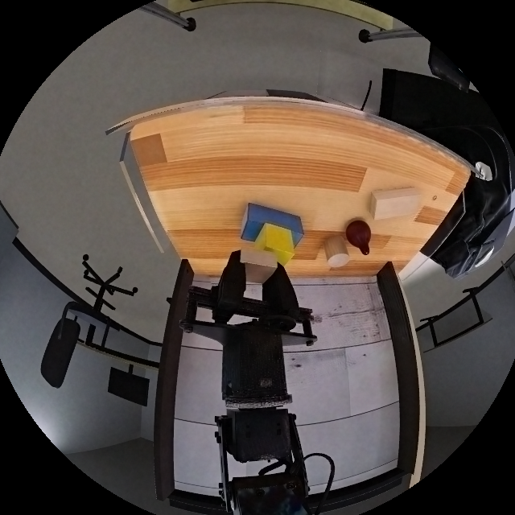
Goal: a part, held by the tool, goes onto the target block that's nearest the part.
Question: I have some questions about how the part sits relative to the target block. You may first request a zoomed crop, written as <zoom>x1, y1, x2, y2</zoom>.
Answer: <zoom>200, 180, 350, 330</zoom>
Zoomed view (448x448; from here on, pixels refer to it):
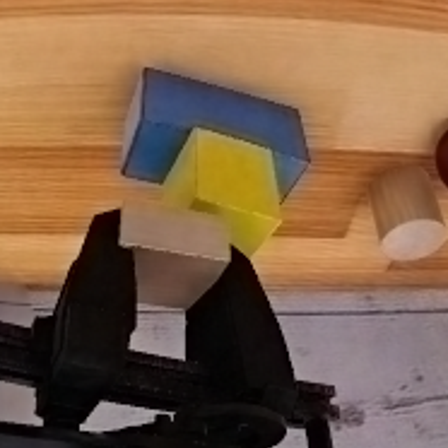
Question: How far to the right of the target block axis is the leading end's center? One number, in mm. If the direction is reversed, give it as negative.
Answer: -16.4
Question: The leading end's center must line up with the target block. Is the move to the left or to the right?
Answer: right
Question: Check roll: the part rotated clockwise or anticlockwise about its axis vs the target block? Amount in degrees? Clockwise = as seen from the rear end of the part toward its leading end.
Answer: anticlockwise, 7 degrees
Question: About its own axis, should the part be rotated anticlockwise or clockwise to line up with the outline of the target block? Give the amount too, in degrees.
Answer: clockwise, 7 degrees
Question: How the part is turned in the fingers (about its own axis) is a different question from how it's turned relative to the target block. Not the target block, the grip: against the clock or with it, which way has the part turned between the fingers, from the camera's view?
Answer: against
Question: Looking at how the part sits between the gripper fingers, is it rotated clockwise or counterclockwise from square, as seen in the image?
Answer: Counterclockwise
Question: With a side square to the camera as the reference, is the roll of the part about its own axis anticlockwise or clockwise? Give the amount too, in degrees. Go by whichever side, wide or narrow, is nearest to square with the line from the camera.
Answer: clockwise, 13 degrees
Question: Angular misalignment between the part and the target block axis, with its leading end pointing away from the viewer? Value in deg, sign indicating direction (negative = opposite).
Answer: -1
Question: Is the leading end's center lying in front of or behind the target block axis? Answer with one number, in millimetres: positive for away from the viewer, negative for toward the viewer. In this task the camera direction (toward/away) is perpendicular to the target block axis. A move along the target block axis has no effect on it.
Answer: -6.7
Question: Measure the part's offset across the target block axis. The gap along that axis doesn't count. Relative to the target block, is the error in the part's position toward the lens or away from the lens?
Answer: Toward the lens
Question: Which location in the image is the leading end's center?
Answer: (164, 237)
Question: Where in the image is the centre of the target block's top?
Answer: (219, 238)
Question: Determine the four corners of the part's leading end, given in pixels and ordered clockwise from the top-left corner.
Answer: (123, 197), (229, 216), (198, 271), (106, 256)
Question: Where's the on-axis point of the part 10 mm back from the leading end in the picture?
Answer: (163, 266)
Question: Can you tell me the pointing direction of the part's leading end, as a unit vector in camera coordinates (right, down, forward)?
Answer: [0.02, -0.81, 0.58]
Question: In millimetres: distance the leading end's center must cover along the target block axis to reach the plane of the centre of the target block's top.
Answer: 4.5 mm
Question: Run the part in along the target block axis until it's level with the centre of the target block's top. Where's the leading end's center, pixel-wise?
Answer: (164, 225)
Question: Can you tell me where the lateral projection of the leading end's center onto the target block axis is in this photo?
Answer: (220, 250)
